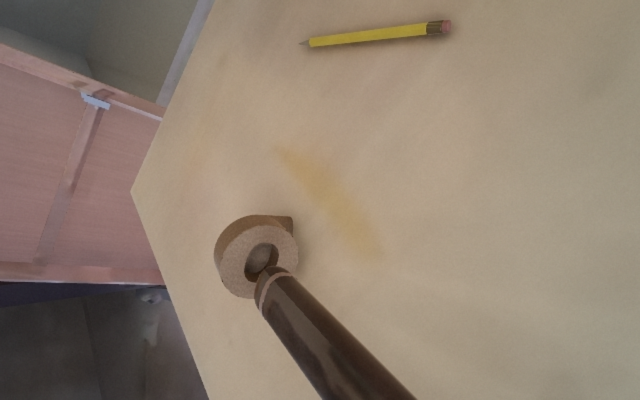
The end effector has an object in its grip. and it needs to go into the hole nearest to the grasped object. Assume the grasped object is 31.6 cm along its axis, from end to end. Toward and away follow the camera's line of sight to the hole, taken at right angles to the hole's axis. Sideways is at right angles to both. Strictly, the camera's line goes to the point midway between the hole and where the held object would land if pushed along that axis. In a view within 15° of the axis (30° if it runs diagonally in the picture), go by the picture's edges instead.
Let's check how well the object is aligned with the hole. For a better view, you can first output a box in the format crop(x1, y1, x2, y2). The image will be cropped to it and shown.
crop(150, 140, 410, 400)
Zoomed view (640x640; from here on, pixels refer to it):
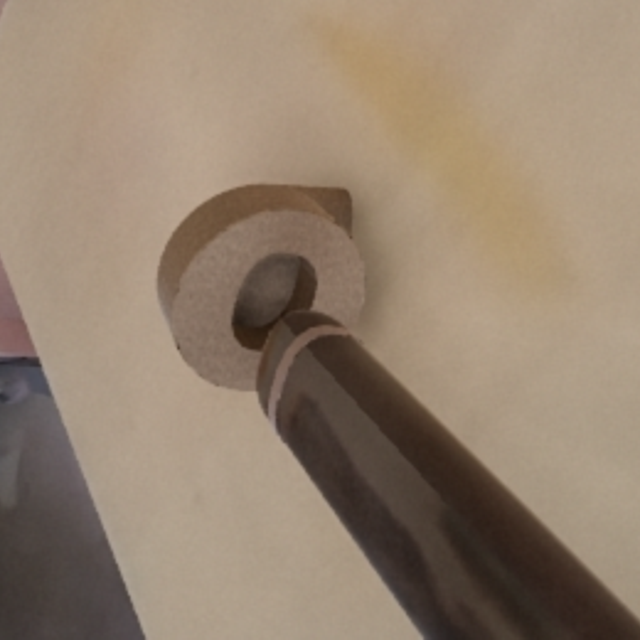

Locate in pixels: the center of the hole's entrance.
[275, 302]

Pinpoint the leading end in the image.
[293, 356]

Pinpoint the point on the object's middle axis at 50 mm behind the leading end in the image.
[380, 460]

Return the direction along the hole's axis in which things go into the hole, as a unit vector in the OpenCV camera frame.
[-0.48, -0.28, 0.83]

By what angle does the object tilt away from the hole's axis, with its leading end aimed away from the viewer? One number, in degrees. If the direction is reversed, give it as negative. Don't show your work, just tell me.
+1

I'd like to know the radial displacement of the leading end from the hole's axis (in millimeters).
4 mm

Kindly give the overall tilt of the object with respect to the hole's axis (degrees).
4 deg
